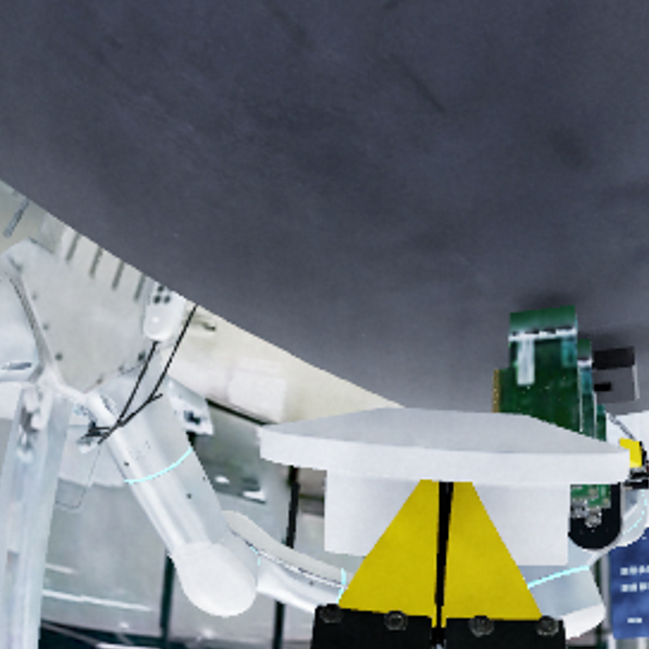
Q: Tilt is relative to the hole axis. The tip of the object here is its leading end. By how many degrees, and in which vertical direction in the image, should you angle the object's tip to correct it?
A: 4.3° up
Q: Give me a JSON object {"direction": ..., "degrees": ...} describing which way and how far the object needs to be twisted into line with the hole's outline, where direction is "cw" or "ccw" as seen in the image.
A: {"direction": "ccw", "degrees": 7.4}
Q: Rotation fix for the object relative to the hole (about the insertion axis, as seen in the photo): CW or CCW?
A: CCW
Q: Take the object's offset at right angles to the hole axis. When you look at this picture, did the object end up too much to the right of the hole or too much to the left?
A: left
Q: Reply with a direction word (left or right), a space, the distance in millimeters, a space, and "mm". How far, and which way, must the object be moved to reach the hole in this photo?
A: right 28.4 mm
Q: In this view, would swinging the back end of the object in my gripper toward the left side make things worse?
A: No
